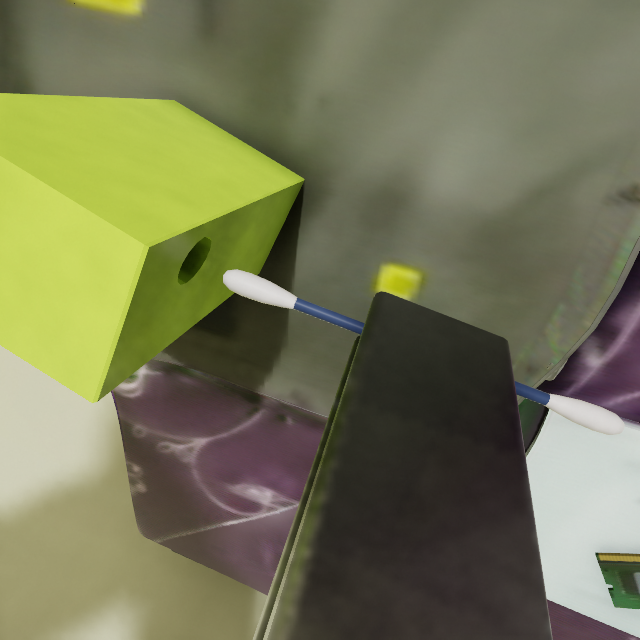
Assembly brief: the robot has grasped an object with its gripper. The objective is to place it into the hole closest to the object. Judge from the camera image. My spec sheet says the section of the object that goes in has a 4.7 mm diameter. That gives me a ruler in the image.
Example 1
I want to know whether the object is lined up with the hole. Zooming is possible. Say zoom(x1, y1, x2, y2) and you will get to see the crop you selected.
zoom(140, 160, 390, 410)
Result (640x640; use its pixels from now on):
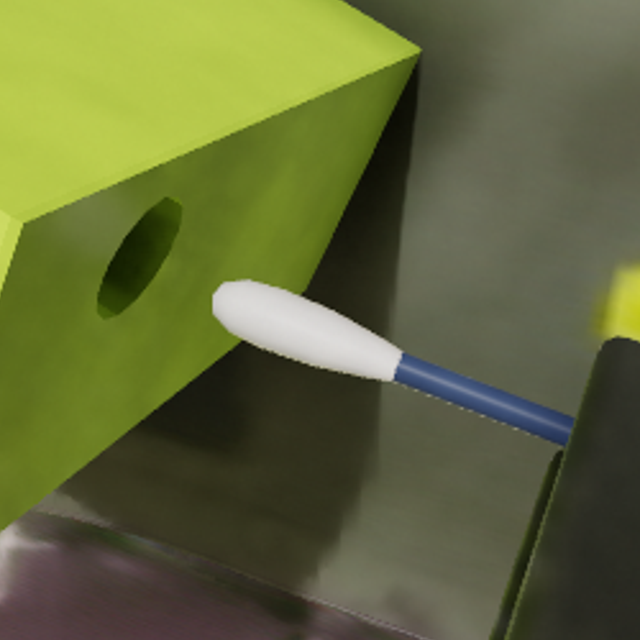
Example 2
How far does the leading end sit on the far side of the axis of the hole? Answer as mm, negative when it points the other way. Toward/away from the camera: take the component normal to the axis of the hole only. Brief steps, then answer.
Leading end at [212, 295], hole at [140, 258]
Gap along the axis ≈ 4.3 mm
Pushed straight in, it lands at [163, 265]
Its miss has a component of 23.2 px away from the camera
Scale that way ≈ 4.25 px/mm
Offset = 23.2 / 4.25 = 5.5 mm
Answer: 5.5
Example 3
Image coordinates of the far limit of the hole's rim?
[159, 269]
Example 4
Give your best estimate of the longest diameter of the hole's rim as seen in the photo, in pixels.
143
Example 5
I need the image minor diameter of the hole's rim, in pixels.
46
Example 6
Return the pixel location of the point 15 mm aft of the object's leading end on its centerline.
[398, 366]
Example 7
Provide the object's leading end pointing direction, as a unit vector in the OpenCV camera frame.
[-0.93, -0.36, 0.03]
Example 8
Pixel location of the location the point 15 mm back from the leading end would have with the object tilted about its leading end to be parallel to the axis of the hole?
[381, 400]
